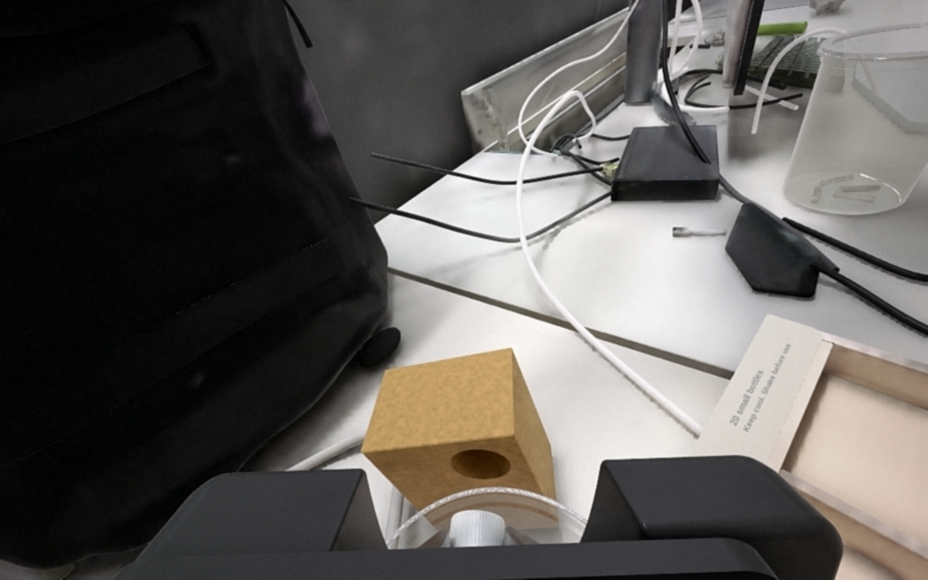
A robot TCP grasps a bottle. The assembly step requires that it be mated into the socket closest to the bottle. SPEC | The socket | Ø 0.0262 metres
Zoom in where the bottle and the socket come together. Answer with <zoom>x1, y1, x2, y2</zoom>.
<zoom>390, 410, 530, 550</zoom>
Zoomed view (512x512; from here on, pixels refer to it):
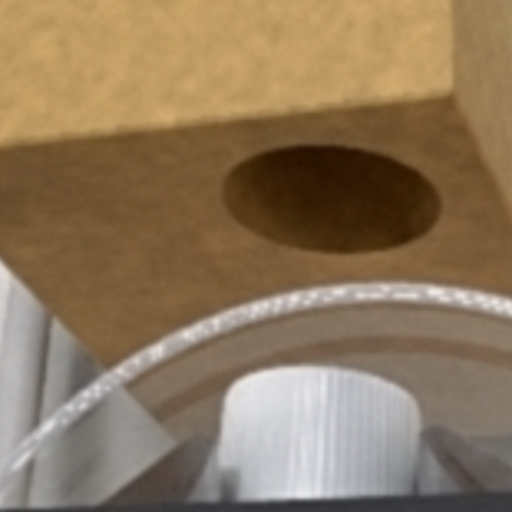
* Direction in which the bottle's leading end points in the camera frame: [0.07, -0.63, 0.77]
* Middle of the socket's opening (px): (330, 202)
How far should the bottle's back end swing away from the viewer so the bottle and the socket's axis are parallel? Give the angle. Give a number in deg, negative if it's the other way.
0
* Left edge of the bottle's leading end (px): (224, 394)
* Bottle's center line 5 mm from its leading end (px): (320, 455)
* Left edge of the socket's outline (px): (220, 193)
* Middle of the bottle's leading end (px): (322, 402)
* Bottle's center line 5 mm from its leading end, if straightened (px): (319, 454)
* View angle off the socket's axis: 64°
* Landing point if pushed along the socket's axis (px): (331, 209)
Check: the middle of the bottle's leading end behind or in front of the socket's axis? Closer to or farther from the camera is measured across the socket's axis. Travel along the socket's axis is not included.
Behind
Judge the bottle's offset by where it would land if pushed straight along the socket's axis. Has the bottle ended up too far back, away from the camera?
Yes
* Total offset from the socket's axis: 1.8 mm
